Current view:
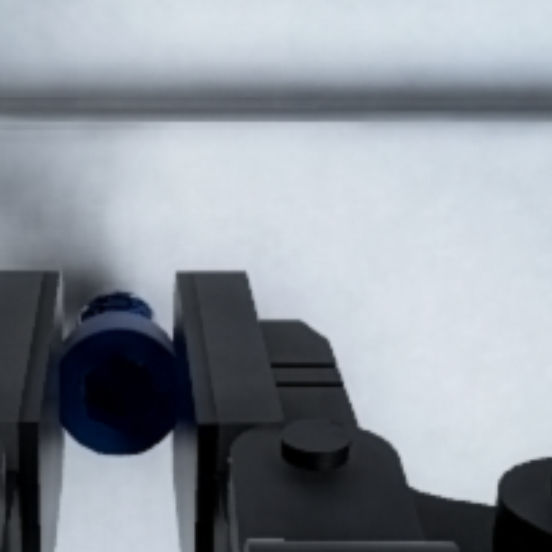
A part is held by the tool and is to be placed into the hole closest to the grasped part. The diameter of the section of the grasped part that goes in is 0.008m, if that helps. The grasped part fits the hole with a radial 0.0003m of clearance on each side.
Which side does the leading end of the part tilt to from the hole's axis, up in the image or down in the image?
down
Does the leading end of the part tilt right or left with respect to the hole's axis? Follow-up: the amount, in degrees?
right, 1 degree
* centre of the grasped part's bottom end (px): (116, 328)
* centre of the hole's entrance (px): (116, 330)
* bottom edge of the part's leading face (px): (116, 364)
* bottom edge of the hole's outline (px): (116, 369)
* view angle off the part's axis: 12 degrees
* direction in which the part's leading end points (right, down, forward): [-0.01, -0.19, 0.98]
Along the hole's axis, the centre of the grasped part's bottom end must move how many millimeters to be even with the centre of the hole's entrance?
Unclear when looking along the axis: roughly 0 to 5 mm. A look from the side would settle it.
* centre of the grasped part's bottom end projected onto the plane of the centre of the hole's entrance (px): (115, 327)
